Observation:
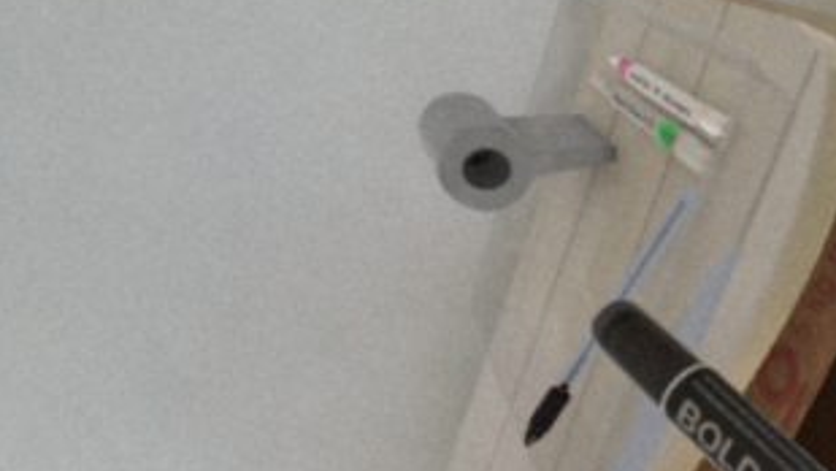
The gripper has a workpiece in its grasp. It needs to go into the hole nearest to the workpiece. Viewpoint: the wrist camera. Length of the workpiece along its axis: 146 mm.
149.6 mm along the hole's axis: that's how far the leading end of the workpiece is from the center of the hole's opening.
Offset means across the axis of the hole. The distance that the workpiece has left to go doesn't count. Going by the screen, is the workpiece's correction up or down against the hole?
The correction is down on the screen.
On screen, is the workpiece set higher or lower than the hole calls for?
higher
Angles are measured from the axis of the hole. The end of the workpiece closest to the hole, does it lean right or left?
It leans left.
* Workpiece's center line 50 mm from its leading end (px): (735, 433)
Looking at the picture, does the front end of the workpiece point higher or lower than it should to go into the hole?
higher
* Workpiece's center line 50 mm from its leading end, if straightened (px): (684, 420)
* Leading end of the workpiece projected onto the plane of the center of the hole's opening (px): (490, 149)
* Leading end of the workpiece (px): (610, 317)
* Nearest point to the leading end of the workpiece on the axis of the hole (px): (603, 346)
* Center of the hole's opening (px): (487, 169)
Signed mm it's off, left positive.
-3.2 mm
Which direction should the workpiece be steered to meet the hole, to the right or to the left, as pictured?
It should be steered to the left.
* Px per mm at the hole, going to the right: 2.6
